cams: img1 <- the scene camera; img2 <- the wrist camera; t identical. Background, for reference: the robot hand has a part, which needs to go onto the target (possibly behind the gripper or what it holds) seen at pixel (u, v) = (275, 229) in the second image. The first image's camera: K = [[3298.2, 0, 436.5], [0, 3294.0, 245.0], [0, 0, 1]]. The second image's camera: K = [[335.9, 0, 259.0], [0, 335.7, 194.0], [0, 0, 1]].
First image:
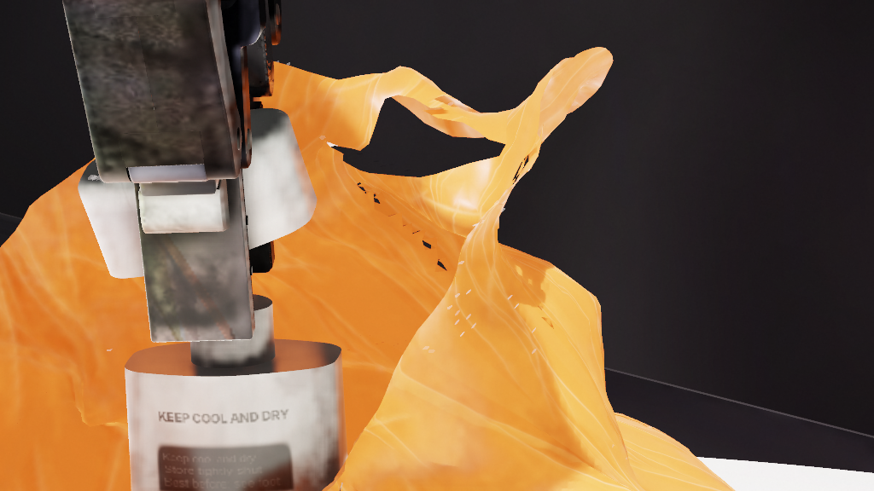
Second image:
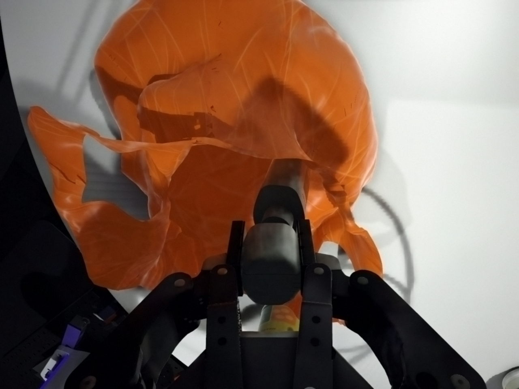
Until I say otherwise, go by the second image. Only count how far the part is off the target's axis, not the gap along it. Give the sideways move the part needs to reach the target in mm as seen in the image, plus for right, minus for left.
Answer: -0.8 mm
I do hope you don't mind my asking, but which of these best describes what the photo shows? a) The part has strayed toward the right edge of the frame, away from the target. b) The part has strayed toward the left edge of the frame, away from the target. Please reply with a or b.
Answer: a
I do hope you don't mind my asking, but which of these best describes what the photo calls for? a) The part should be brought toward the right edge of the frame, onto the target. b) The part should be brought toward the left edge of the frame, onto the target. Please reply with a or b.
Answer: b
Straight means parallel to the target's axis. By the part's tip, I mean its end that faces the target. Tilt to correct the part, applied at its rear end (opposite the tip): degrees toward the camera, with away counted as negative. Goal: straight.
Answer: 12°
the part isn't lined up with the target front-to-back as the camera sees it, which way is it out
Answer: back, away from the camera
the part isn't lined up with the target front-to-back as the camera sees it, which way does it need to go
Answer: forward, toward the camera
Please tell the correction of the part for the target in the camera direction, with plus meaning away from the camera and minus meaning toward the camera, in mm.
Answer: -2.5 mm
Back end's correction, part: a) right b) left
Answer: b
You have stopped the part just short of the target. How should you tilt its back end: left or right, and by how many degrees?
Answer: Left, 13°
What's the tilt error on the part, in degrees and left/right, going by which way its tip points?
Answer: 13° left
